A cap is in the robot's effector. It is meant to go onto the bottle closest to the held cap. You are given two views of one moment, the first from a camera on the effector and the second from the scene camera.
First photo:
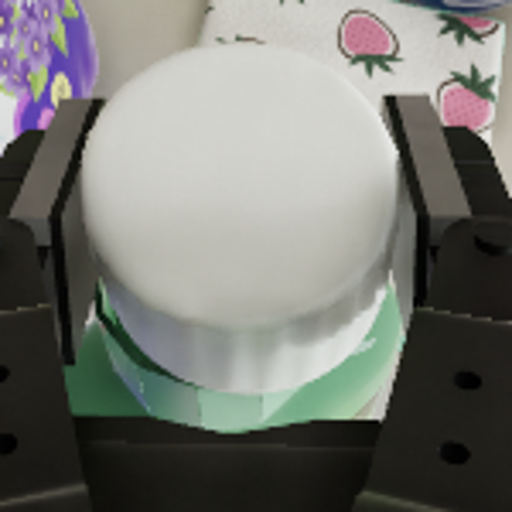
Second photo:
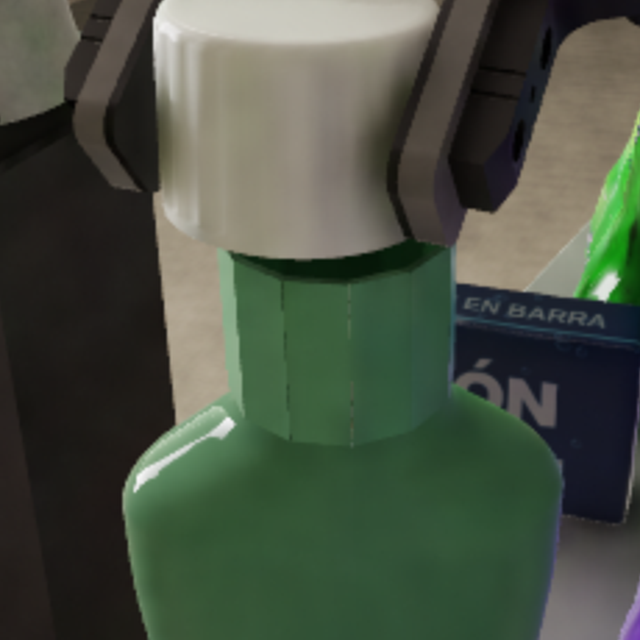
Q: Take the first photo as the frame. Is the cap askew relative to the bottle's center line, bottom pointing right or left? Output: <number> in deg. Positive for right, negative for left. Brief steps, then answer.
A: Bottom at (244, 256)
30 mm back along its center line: (239, 182)
If it were straight, that would be at (243, 172)
The difference has a component of 4.6 px left
At about 7.59 px/mm, that's 4.6 / 7.59 = 0.6 mm
Its top leans asin(0.6 / 30) = 1° that way, so its bottom points right
=> +1
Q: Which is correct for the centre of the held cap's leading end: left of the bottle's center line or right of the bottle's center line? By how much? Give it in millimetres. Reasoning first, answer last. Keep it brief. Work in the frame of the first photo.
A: Bottom at (244, 256), bottle at (205, 264)
Gap along the axis ≈ 3.2 mm
Pushed straight on, it lands at (244, 263)
Its miss has a component of 38.7 px right
Scale that way ≈ 6.39 px/mm
Offset = 38.7 / 6.39 = 6.1 mm
=> Right, 6.1 mm
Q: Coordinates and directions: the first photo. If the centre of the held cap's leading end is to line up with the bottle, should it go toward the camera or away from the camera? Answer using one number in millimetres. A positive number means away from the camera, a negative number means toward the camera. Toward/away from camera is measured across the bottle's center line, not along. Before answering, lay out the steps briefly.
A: The first photo: bottom at (244, 256), bottle at (205, 264)
The second photo: bottom at (300, 200), bottle at (337, 224)
Let g be the gap along the axis, d the offset away from the first photo's camera, and s the offset to the right in the first photo
s ≈ 6.1 mm
In the first photo it looks 0.7 mm out along the axis: 0.35 g + 0.93 d - 0.04 s = 0.7
In the second photo it looks 3.8 mm out along the axis: 0.88 g - 0.44 d + 0.15 s = 3.8
Solving: g = 3.2 mm, d = -0.2 mm
=> +0.2
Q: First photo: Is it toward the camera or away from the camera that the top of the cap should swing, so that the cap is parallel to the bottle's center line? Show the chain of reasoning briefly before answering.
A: If it were straight, the cap would be seen about 21° from end-on
It's seen about 18° from end-on
Its top leans 21 - 18 = 3° toward the camera, so its bottom points away from the camera
=> Away
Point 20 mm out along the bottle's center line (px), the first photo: (201, 213)
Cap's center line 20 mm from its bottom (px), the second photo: (299, 79)
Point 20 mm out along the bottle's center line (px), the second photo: (333, 105)
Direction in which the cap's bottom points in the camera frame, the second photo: [-0.01, 0.92, 0.40]
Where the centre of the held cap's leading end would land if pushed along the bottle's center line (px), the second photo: (301, 218)
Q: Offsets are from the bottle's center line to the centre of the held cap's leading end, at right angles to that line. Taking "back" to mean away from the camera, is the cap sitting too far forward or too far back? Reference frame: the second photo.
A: too far back
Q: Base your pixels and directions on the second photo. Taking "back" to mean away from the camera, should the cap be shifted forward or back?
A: forward
